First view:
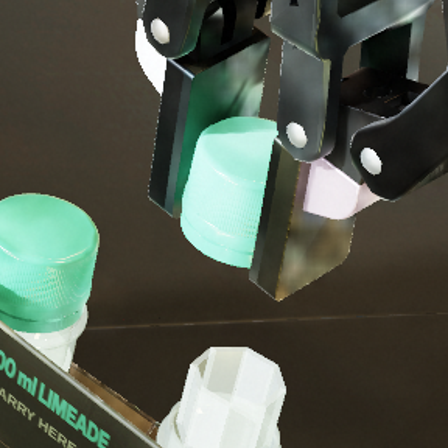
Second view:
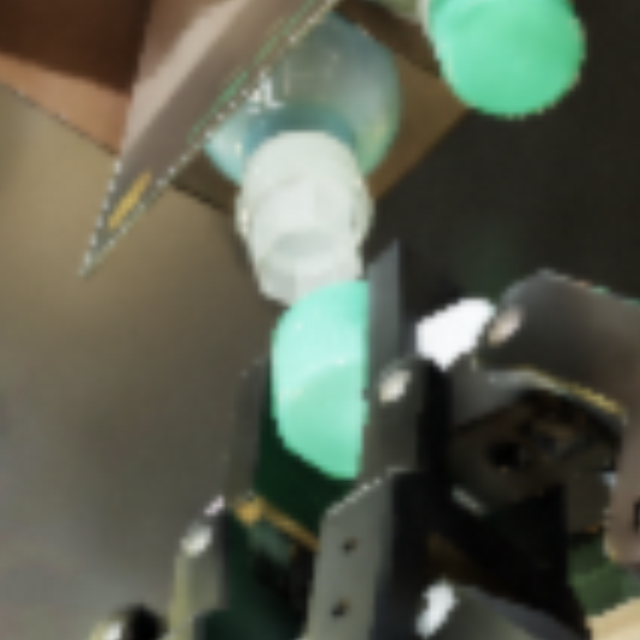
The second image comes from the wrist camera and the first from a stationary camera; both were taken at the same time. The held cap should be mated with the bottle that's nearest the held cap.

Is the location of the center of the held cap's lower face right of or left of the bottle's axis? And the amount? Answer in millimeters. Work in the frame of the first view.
7.0 mm left
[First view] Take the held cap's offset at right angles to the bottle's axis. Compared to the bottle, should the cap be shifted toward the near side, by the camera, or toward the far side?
Toward the near side, 4.9 mm.
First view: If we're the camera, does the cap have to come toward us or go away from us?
toward us
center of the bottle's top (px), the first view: [238, 377]
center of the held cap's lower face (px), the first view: [240, 230]
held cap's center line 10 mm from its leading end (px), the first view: [250, 190]
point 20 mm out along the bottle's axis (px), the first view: [258, 302]
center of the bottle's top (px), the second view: [307, 266]
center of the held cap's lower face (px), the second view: [350, 343]
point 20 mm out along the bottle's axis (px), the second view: [311, 329]
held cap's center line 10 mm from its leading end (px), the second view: [355, 381]
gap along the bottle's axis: 32.8 mm
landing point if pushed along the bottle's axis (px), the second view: [339, 236]
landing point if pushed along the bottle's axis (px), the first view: [209, 353]
